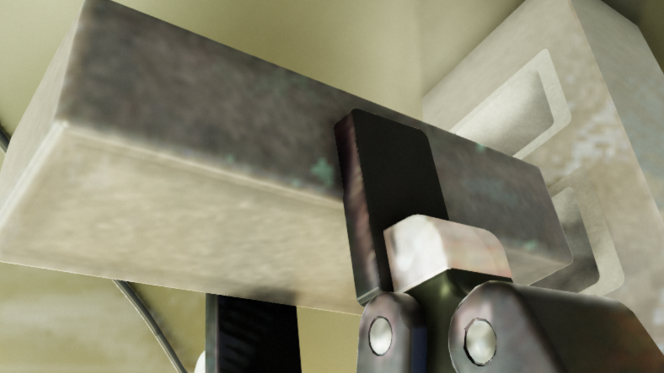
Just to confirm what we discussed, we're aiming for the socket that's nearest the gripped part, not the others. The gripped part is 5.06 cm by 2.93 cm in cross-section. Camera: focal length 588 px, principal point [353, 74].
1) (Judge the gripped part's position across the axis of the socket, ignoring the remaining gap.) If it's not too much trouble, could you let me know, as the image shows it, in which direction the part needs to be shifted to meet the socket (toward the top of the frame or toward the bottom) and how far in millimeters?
Toward the bottom of the frame, 2 mm
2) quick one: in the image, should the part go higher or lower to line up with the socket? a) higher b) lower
b
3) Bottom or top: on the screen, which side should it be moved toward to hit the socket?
bottom
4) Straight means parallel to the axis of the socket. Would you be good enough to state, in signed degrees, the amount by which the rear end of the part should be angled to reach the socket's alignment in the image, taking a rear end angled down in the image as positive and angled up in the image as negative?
-7°
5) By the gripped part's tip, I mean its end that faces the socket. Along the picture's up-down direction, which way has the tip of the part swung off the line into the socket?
Upward
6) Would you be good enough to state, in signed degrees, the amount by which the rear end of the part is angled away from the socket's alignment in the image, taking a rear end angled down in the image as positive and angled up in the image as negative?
+7°
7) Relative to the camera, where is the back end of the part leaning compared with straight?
Toward the camera
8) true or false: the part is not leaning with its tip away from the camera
false
